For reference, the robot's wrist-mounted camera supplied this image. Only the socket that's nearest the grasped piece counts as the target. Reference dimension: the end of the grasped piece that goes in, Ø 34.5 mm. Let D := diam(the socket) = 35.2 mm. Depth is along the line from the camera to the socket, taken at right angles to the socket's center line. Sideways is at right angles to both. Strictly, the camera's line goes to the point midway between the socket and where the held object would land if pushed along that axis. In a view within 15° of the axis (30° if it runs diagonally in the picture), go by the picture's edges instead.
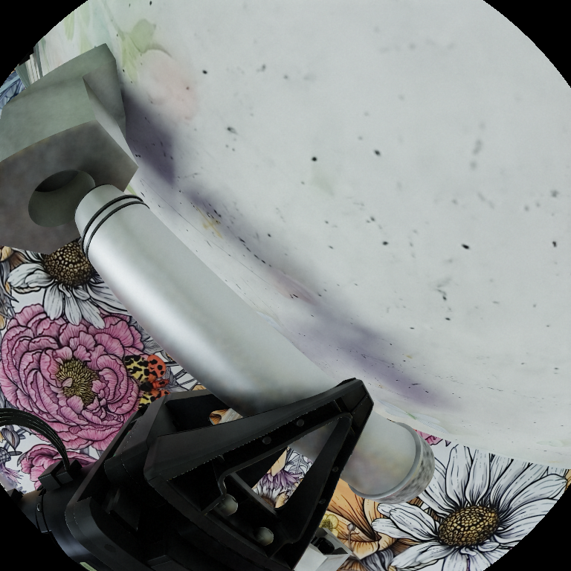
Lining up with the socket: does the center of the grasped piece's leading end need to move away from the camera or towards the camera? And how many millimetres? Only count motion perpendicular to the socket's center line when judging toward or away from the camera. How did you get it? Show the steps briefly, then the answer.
Leading end at (95, 205), socket at (62, 200)
Gap along the axis ≈ 10.6 mm
Pushed straight in, it lands at (90, 189)
Its miss has a component of 2.9 px away from the camera
Scale that way ≈ 1.38 px/mm
Offset = 2.9 / 1.38 = 2.1 mm
So: 2.1 mm towards

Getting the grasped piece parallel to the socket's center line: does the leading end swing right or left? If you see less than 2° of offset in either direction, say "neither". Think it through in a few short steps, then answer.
Leading end at (95, 205)
50 mm back along its center line: (161, 283)
If it were straight, that would be at (141, 299)
The difference has a component of 24.7 px right
At about 2.46 px/mm, that's 24.7 / 2.46 = 10.0 mm
Its rear end leans asin(10.0 / 50) = 12° that way, so its leading end points left
So: Right
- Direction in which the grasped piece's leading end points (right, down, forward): [-0.71, -0.69, -0.13]
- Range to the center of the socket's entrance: 12.6 cm
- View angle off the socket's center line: 48°
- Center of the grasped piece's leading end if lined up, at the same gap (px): (67, 217)
